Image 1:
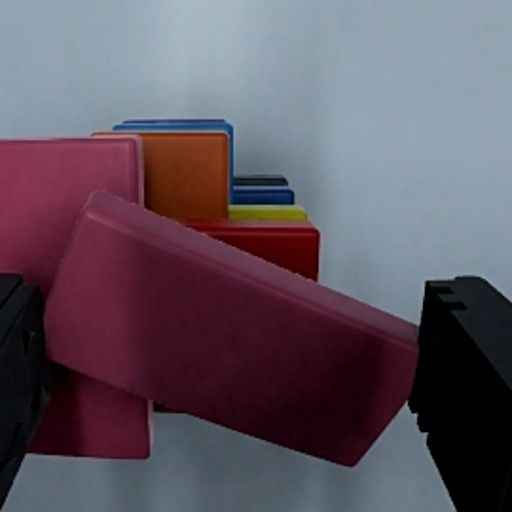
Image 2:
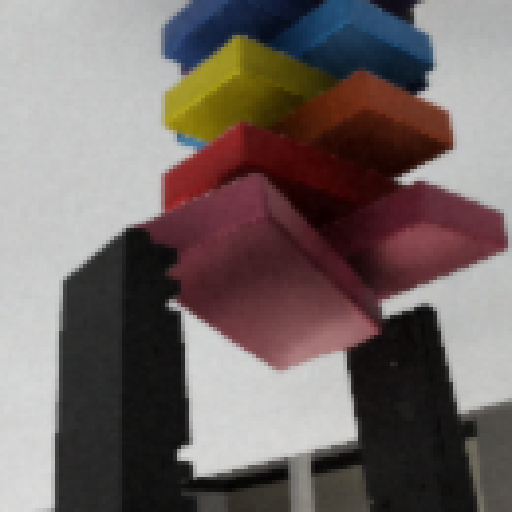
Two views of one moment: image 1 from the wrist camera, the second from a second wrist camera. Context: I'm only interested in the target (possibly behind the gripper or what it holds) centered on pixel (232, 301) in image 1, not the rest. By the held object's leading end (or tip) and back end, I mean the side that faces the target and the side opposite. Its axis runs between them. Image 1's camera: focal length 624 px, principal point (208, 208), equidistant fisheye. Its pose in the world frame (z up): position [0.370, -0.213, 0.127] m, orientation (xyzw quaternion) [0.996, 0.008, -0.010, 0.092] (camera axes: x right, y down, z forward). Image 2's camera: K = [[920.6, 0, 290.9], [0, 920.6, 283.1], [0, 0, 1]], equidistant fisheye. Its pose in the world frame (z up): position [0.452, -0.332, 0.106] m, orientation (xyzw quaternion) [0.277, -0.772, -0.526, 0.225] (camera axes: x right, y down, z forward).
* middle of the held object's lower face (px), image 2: (265, 265)
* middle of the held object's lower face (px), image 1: (235, 328)
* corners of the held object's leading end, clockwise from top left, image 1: (95, 184), (427, 326), (346, 437), (40, 322)
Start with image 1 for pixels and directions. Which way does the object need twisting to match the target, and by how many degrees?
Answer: Counterclockwise, 24°
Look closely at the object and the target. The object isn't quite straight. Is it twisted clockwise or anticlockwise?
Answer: clockwise
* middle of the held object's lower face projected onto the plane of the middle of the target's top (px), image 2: (262, 208)
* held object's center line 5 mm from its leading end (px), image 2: (271, 296)
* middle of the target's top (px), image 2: (262, 209)
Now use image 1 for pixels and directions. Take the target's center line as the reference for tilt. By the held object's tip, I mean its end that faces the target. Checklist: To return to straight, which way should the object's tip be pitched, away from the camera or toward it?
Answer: The tip should be pitched 11° away from the camera.
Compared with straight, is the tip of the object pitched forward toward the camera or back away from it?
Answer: The tip is pitched forward toward the camera.
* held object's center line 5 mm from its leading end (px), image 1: (236, 352)
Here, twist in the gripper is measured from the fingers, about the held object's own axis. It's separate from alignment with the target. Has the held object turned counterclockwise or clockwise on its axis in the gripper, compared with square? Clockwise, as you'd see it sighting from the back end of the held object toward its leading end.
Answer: clockwise
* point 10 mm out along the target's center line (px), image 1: (233, 328)
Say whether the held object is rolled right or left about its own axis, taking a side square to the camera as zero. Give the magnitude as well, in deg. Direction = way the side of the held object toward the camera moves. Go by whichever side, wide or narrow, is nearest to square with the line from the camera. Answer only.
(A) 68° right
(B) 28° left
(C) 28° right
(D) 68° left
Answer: C
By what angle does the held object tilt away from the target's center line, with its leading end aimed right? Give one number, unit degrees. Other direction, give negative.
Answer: 1
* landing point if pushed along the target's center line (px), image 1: (234, 303)
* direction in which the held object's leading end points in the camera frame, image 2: [-0.18, -0.86, 0.47]
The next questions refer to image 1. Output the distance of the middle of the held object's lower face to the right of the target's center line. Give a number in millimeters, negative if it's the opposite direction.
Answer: 0
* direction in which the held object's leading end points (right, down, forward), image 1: [0.02, -0.37, 0.93]
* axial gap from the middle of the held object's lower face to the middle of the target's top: 9 mm
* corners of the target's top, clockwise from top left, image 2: (157, 214), (243, 161), (366, 204), (277, 248)
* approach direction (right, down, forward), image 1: [0.02, -0.18, 0.98]
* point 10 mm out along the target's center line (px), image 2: (265, 273)
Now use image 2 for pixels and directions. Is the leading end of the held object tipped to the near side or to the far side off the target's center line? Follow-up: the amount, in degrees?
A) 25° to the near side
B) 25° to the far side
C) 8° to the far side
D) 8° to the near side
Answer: C
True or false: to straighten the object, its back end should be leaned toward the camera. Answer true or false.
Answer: false
